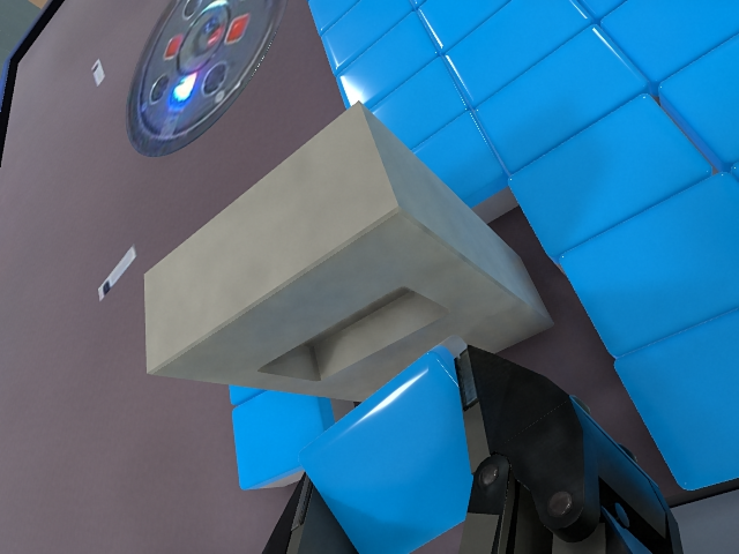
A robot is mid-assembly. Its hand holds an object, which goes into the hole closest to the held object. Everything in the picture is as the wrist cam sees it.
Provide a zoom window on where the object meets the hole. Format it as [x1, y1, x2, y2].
[100, 134, 520, 554]
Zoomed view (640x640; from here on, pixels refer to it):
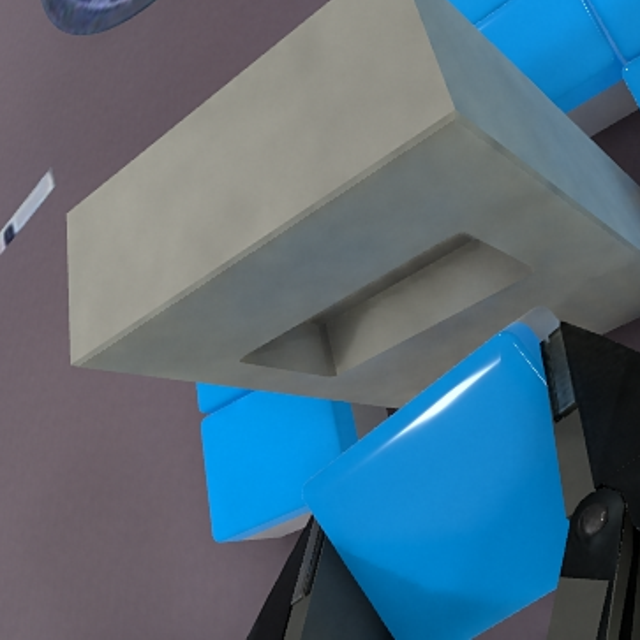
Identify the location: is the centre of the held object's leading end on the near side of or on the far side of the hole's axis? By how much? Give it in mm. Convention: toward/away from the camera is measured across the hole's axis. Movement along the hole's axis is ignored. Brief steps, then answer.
Leading end at x=422, y=393, hole at x=386, y=315
Gap along the axis ≈ 15.2 mm
Pushed straight in, it lands at x=401, y=319
Its miss has a component of 7.2 px to the far side
Scale that way ≈ 1.97 px/mm
Offset = 7.2 / 1.97 = 3.7 mm
=> Far side, 3.7 mm
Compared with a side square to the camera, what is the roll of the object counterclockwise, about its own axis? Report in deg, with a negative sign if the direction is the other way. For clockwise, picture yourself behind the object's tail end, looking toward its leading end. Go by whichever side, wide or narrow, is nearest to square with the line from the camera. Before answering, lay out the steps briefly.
Across its leading end, its midline runs from x=330, y=464 to x=526, y=312
Square to the camera, that would run from x=309, y=479 to x=530, y=310
So it's rolled about 27° counterclockwise
=> +27
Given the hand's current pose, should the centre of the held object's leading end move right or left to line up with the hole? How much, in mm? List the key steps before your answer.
Leading end at x=422, y=393, hole at x=386, y=315
Gap along the axis ≈ 15.2 mm
Pushed straight in, it lands at x=401, y=319
Its miss has a component of 13.6 px right
Scale that way ≈ 5.21 px/mm
Offset = 13.6 / 5.21 = 2.6 mm
=> Left, 2.6 mm
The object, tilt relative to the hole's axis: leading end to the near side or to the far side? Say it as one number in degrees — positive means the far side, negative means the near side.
-15
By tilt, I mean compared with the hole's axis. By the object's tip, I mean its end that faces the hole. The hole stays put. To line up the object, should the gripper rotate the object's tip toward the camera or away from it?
Rotate the tip 15° away from the camera.
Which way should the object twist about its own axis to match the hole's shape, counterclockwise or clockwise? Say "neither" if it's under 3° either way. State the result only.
neither
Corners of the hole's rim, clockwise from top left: x=234, y=361, x=461, y=230, x=538, y=270, x=333, y=377
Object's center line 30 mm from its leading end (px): x=524, y=533
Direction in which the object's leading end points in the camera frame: [-0.60, -0.78, 0.21]
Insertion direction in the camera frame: [-0.26, -0.83, 0.49]
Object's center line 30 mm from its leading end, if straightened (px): x=470, y=566
